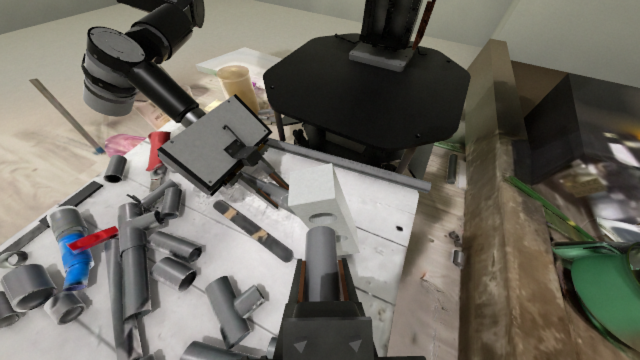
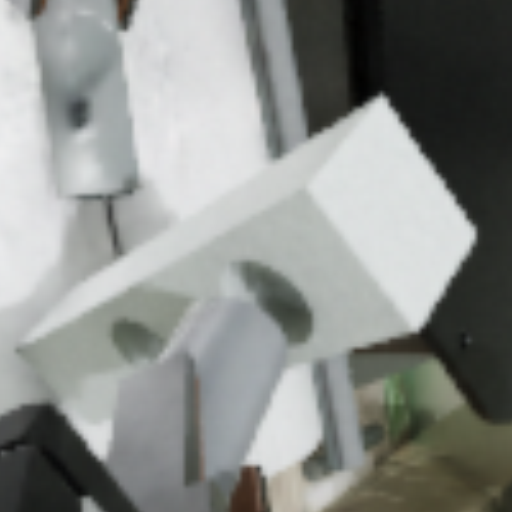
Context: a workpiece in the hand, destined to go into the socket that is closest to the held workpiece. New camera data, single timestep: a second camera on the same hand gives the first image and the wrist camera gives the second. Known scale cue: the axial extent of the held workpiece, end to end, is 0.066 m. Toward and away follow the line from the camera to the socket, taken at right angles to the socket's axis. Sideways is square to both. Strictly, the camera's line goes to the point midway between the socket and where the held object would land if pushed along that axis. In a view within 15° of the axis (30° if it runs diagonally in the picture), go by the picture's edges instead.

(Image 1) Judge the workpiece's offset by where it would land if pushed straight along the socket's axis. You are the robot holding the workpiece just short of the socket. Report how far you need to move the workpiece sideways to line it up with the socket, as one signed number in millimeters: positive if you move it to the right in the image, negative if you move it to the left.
+3 mm
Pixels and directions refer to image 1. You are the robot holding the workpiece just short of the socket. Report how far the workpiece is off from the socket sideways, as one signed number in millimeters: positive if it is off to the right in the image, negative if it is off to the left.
-3 mm
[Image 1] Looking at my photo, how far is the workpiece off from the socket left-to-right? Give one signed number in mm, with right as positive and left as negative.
-3 mm
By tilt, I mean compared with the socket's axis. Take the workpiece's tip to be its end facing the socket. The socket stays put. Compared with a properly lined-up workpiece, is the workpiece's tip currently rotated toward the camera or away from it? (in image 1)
The tip is rotated 15° away from the camera.
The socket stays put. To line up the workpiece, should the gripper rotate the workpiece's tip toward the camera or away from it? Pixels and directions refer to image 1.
Rotate the tip 15° toward the camera.
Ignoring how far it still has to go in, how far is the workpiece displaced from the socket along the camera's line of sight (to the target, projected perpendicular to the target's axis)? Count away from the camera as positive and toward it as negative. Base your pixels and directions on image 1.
-3 mm
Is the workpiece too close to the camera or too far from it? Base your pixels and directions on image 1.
Too close
